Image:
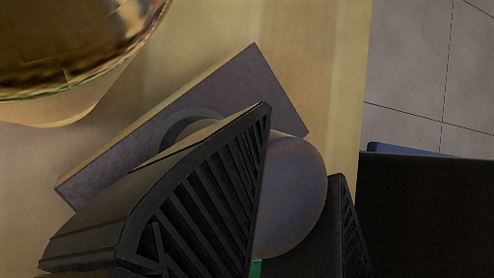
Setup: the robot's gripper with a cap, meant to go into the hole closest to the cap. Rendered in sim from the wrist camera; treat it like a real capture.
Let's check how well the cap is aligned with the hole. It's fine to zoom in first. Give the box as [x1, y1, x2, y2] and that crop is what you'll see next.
[100, 28, 350, 278]
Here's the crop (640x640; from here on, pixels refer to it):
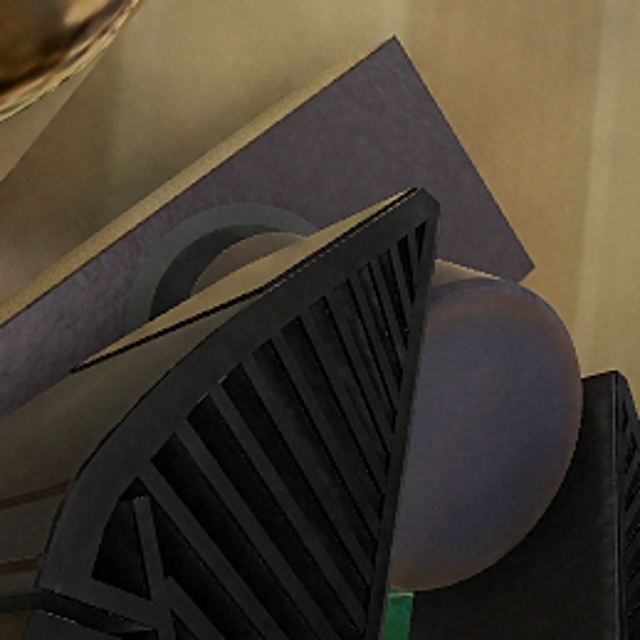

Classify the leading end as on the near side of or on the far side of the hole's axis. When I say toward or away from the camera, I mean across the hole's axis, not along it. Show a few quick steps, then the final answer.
Leading end at (271, 323), hole at (252, 327)
Gap along the axis ≈ 14.4 mm
Pushed straight in, it lands at (238, 318)
Its miss has a component of 14.8 px to the near side
Scale that way ≈ 6.04 px/mm
Offset = 14.8 / 6.04 = 2.5 mm
Answer: Near side

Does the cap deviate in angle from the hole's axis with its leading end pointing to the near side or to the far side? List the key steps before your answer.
Leading end at (271, 323)
30 mm back along its center line: (384, 396)
If it were straight, that would be at (369, 339)
The difference has a component of 27.2 px to the far side
At about 7.87 px/mm, that's 27.2 / 7.87 = 3.5 mm
Its rear end leans asin(3.5 / 30) = 7° that way, so its leading end points to the near side
Answer: Near side

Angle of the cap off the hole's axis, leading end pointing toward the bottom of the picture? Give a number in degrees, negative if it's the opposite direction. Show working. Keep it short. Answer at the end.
Leading end at (271, 323)
30 mm back along its center line: (384, 396)
If it were straight, that would be at (369, 339)
The difference has a component of 54.3 px toward the bottom of the picture
At about 9.02 px/mm, that's 54.3 / 9.02 = 6.0 mm
Its rear end leans asin(6.0 / 30) = 12° that way, so its leading end points toward the top of the picture
Answer: -12

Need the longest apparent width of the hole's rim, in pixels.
206 px

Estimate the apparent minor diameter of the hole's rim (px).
195 px

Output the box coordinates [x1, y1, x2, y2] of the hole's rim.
[149, 224, 344, 430]

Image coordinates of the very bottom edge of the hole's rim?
(233, 430)

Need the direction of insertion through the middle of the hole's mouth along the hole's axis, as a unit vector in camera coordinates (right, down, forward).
[-0.47, -0.01, 0.88]

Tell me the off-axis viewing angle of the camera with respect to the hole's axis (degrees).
20°

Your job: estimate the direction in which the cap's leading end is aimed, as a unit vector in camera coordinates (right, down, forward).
[-0.52, -0.23, 0.82]
